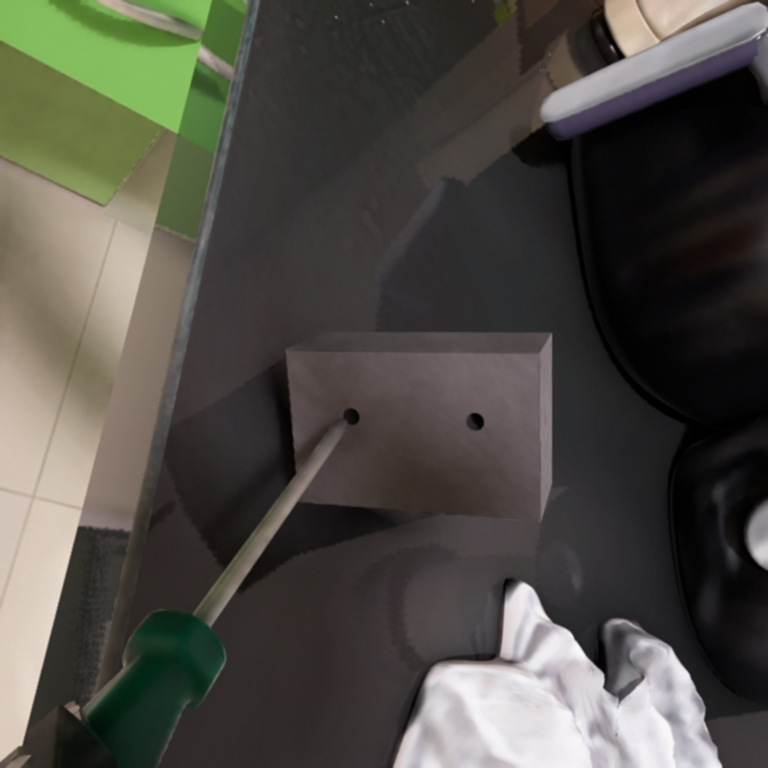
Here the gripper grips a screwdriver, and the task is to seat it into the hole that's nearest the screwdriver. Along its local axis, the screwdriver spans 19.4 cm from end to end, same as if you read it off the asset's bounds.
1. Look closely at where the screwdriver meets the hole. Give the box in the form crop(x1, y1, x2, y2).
crop(290, 380, 390, 480)
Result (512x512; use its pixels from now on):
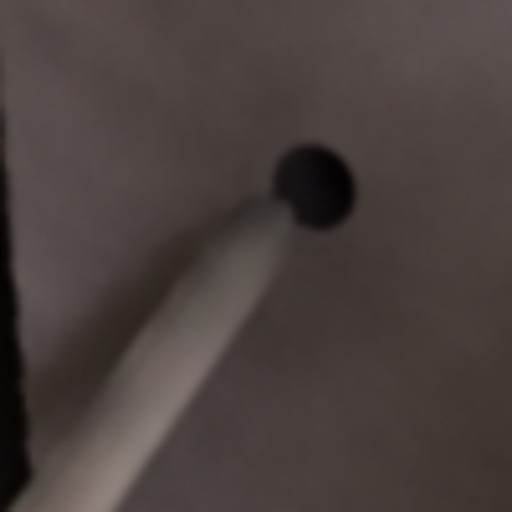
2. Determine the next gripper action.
Swing the screwdriver's tail end 2.6° to the left and 9.8° toward the top of the picture, pivoting on its leading end. Then slide it straight in.
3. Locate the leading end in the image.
(273, 216)
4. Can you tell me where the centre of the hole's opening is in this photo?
(314, 187)
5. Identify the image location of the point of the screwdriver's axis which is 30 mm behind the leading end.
(100, 461)
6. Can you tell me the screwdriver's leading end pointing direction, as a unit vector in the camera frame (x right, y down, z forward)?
[0.27, -0.40, 0.88]
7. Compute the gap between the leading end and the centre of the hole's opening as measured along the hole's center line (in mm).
7 mm
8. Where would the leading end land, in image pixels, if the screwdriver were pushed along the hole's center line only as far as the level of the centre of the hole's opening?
(312, 185)
